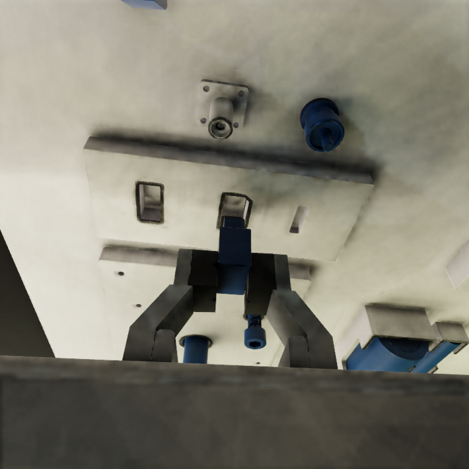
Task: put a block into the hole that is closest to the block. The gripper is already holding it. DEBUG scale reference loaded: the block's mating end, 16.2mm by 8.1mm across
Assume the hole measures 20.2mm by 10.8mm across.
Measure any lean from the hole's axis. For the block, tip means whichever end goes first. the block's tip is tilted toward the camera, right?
yes

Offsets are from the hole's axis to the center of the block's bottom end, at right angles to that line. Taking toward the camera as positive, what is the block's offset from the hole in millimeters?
3 mm
